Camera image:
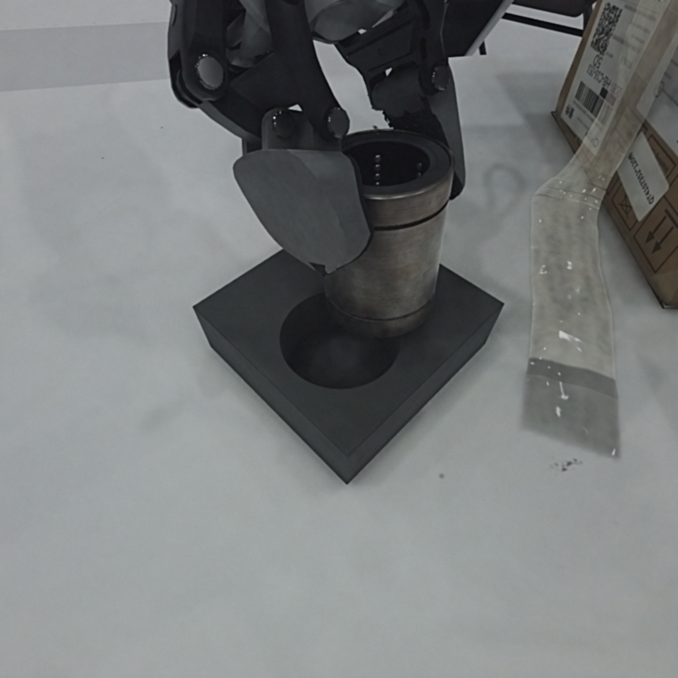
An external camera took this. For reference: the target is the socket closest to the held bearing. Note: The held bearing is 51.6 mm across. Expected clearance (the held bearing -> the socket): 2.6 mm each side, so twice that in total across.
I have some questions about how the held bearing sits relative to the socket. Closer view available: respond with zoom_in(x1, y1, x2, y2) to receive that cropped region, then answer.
zoom_in(190, 40, 560, 410)
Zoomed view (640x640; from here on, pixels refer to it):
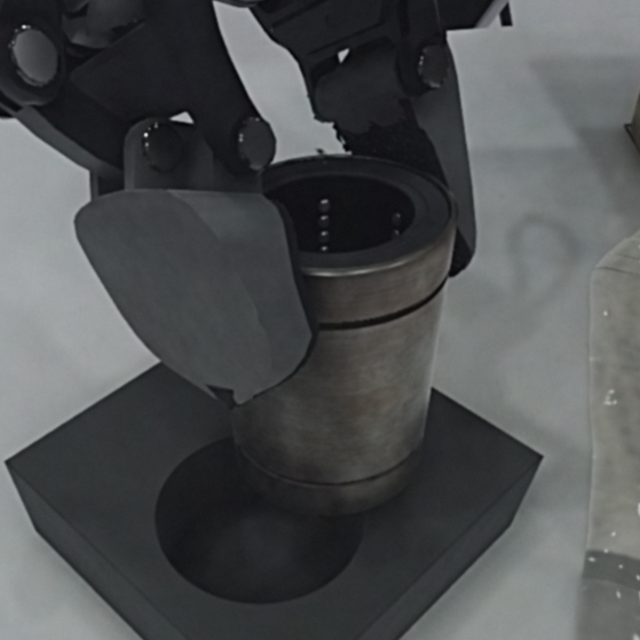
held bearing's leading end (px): (326, 447)
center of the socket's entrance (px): (259, 511)
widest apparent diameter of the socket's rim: 210 px
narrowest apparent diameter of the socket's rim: 170 px
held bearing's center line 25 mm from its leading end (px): (328, 377)
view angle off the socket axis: 36 degrees
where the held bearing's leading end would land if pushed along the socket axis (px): (326, 455)
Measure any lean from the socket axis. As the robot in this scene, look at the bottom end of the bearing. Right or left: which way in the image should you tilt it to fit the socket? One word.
left
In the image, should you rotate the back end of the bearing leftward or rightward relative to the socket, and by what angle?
Rightward, 3°
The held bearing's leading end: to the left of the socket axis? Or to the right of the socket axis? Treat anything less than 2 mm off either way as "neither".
right
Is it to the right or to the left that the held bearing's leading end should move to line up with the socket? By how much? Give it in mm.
left, 17.6 mm
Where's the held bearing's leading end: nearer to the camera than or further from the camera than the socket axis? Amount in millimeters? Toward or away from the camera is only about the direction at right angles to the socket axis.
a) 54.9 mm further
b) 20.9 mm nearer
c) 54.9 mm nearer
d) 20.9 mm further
d
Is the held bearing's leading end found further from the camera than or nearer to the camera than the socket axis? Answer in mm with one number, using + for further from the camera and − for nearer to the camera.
+20.9
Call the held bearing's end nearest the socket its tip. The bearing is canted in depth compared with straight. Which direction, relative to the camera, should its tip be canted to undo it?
Away from the camera
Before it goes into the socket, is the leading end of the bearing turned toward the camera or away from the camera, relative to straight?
toward
